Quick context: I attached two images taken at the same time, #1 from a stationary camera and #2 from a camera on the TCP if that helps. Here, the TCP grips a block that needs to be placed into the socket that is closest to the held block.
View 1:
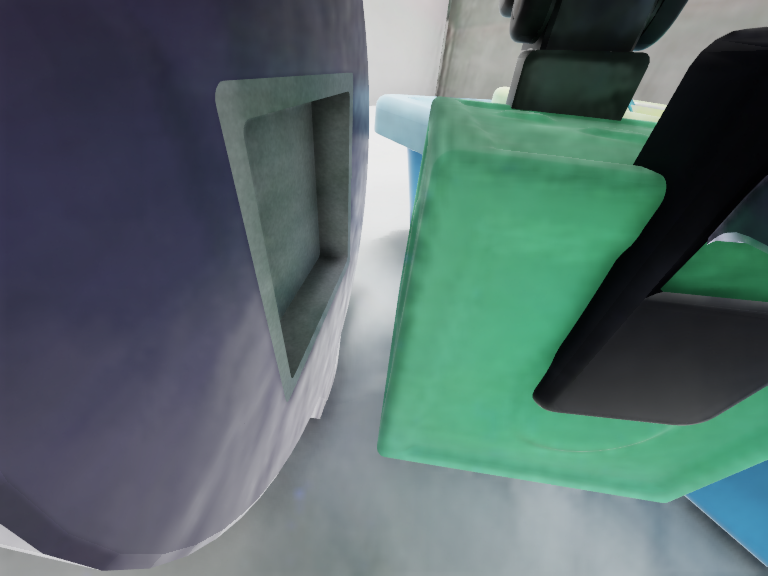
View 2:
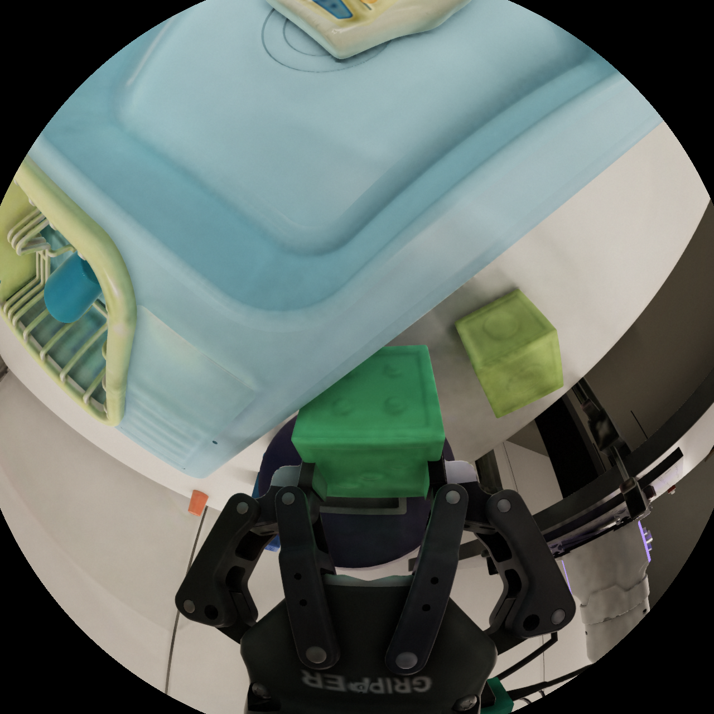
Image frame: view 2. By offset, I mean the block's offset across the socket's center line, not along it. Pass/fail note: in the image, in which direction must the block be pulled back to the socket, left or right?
Left
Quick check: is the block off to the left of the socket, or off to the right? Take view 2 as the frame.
It's off to the right.
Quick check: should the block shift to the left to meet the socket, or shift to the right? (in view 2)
It should shift to the left.
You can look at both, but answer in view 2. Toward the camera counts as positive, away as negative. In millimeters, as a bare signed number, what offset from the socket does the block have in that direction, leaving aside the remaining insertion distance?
6.6
